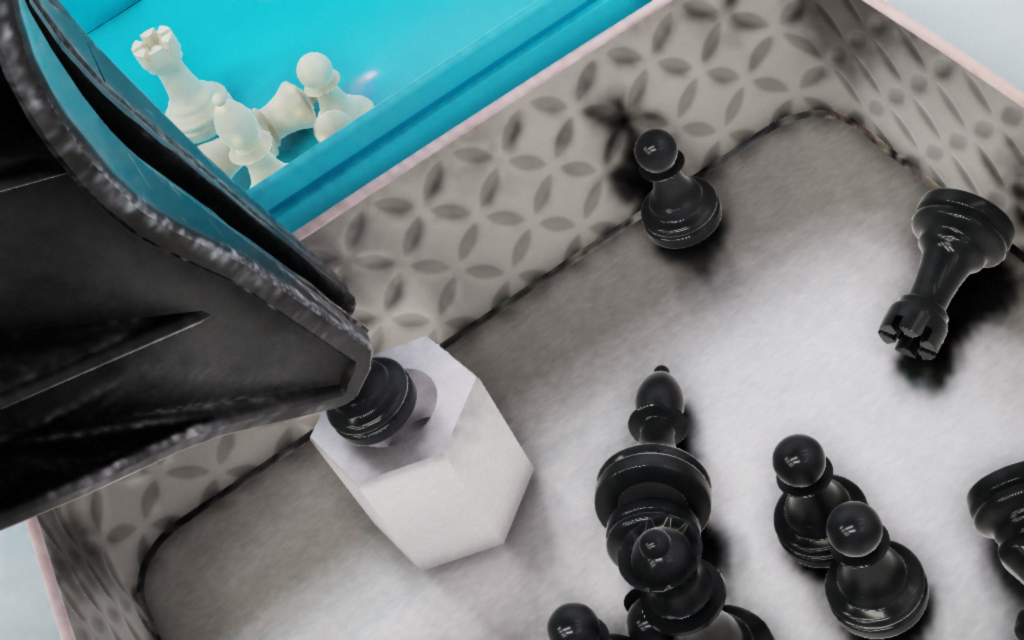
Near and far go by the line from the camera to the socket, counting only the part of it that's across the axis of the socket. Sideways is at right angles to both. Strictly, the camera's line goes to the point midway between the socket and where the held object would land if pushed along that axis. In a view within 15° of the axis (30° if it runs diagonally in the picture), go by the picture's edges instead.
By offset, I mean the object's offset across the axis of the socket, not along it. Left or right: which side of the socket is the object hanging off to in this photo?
left
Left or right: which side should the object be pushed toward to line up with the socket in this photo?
right
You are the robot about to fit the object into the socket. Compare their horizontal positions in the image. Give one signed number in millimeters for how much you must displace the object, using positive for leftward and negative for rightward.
-2.2 mm
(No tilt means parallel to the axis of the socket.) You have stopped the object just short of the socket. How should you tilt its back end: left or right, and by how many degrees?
Right, 4°
